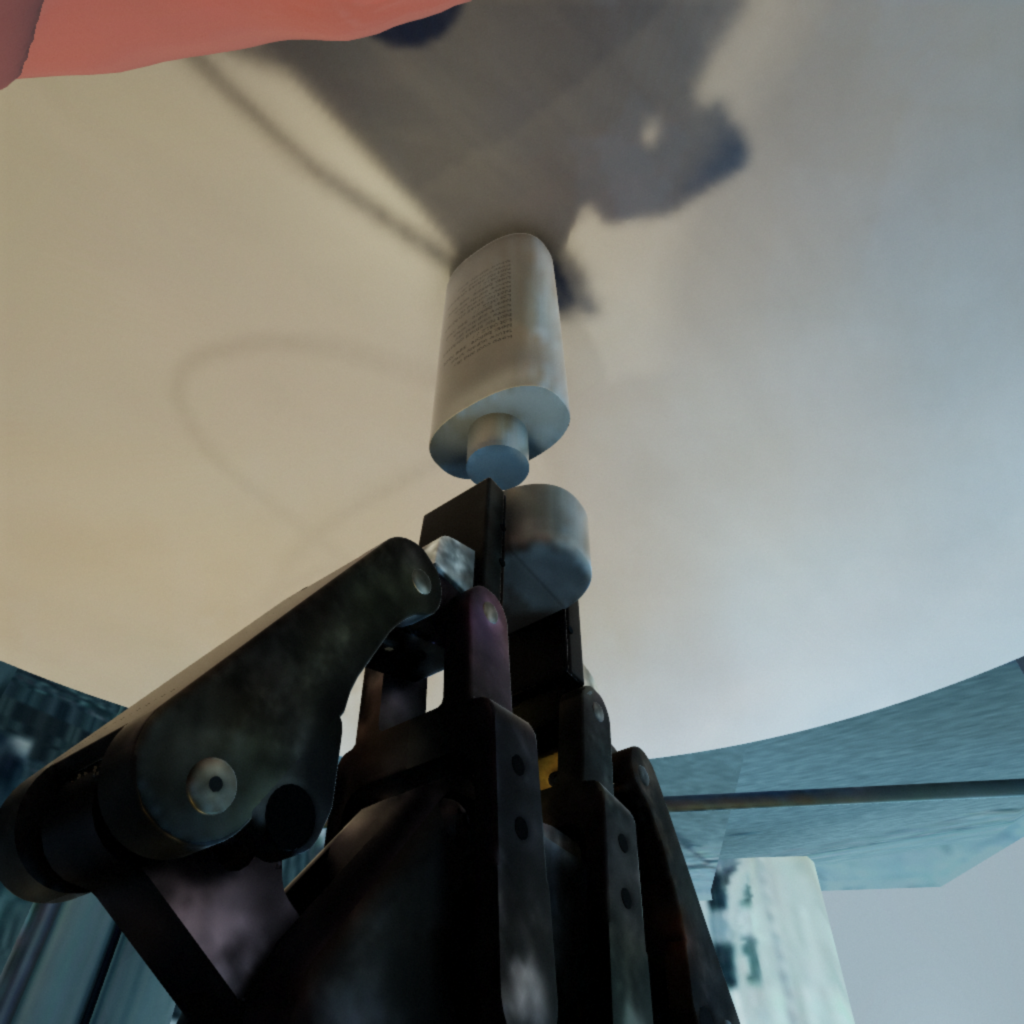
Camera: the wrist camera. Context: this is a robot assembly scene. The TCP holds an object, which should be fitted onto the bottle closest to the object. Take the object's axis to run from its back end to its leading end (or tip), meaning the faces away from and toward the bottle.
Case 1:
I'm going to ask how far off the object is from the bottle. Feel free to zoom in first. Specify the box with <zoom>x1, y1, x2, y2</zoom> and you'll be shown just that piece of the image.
<zoom>400, 420, 640, 660</zoom>
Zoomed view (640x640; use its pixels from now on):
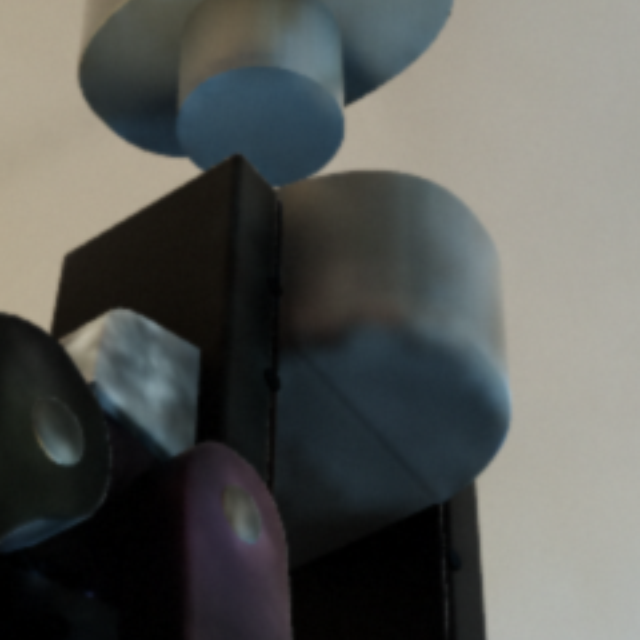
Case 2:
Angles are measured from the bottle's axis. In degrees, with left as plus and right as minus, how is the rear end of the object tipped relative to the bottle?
+3°
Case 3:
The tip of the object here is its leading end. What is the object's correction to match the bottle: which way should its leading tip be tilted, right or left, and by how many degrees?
Left, 3 degrees
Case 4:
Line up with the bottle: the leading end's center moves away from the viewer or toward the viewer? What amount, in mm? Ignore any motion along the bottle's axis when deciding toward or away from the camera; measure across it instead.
2 mm toward
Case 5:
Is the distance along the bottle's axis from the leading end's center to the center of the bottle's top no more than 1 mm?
no
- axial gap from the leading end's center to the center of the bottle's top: 24 mm
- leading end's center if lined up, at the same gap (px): [260, 301]
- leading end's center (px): [280, 315]
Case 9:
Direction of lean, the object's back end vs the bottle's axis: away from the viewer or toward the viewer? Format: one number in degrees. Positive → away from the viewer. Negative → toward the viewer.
-8
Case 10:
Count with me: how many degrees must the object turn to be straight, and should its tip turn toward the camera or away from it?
8 degrees, toward the camera.
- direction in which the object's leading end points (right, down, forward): [0.04, -0.64, 0.77]
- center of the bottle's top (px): [260, 129]
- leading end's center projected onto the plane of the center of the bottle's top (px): [278, 143]
